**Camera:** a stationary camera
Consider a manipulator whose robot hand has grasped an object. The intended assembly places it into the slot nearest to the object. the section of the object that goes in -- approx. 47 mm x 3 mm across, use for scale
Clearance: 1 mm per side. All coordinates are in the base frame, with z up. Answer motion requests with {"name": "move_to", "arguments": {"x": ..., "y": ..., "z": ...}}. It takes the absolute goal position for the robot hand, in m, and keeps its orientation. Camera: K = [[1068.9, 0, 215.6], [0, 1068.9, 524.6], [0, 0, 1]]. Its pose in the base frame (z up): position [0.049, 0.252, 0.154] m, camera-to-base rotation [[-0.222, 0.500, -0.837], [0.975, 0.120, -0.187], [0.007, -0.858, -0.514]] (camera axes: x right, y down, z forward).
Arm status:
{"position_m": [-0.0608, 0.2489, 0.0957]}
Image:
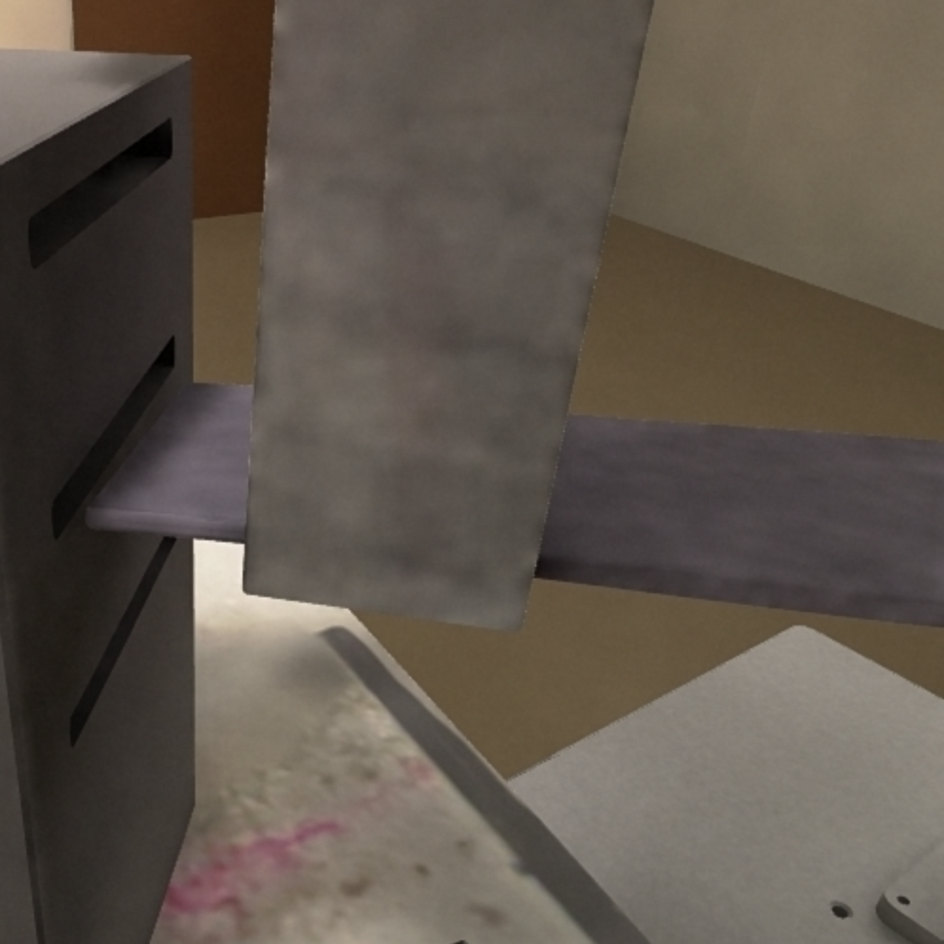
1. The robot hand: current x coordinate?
-0.0608

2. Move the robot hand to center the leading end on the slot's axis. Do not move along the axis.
{"name": "move_to", "arguments": {"x": -0.0625, "y": 0.2489, "z": 0.0972}}

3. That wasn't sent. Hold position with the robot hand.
{"name": "move_to", "arguments": {"x": -0.0608, "y": 0.2489, "z": 0.0957}}
